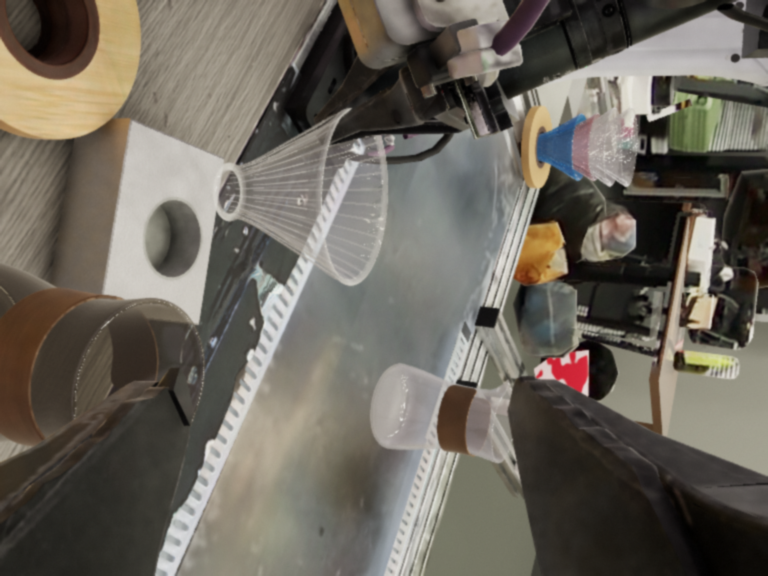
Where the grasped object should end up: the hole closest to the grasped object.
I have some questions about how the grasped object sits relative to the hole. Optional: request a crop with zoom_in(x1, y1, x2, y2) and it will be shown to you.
zoom_in(60, 80, 380, 400)
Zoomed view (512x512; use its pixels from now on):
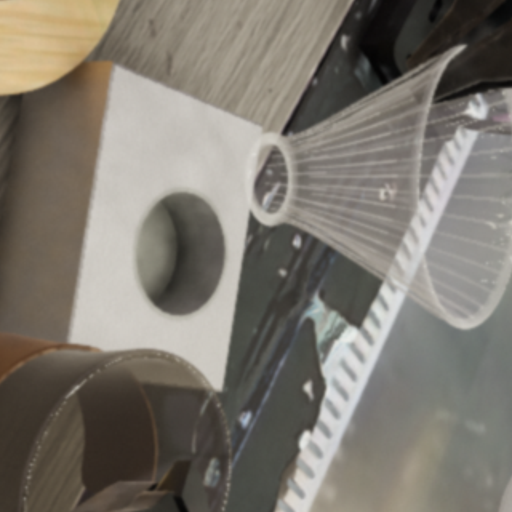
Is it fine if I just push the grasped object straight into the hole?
No. Swing the grasped object's back end 8° closer to the camera, pivoting on its leading end. Shift the grasped object 29.2 mm down in the image and 9.6 mm closer to the camera. Then guide it straight in.
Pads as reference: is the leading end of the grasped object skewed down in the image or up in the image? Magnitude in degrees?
23° up
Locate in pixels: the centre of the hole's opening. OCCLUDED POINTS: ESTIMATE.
(182, 254)
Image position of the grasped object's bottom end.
(268, 179)
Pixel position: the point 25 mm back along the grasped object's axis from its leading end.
(330, 181)
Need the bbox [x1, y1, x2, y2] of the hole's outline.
[136, 192, 224, 315]
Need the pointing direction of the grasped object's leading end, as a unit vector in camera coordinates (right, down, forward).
[-0.94, -0.07, 0.33]
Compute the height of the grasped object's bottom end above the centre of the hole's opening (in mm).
30.5
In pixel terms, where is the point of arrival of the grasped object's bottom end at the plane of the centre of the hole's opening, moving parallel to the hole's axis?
(204, 176)
